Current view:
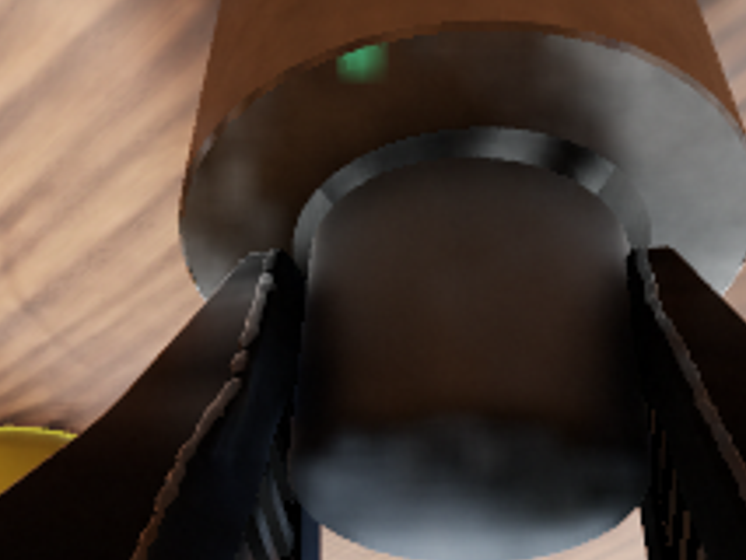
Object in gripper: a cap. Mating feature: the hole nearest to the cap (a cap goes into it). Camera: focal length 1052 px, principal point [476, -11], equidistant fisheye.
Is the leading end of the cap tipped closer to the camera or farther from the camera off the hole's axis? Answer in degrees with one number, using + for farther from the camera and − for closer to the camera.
+1

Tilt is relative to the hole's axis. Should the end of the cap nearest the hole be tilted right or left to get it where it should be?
left

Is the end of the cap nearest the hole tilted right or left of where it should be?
right

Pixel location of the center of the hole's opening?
[473, 256]

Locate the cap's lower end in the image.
[470, 269]

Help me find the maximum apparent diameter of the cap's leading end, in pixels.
318 px

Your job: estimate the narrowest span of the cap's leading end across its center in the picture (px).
200 px

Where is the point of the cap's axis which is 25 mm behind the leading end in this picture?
[470, 488]

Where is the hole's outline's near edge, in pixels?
[463, 128]

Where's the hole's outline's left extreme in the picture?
[295, 267]

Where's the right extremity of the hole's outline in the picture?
[650, 241]

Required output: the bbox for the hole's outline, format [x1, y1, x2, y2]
[294, 127, 650, 355]

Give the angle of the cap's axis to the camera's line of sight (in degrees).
51°

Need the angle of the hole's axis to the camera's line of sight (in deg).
51°

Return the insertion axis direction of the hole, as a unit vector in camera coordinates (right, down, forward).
[-0.06, -0.59, 0.81]

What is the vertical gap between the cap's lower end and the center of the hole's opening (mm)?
2 mm

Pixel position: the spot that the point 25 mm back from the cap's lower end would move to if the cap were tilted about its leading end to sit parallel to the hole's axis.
[486, 489]

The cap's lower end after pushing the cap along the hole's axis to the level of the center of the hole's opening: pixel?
[469, 255]

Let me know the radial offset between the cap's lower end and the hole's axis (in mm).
0 mm
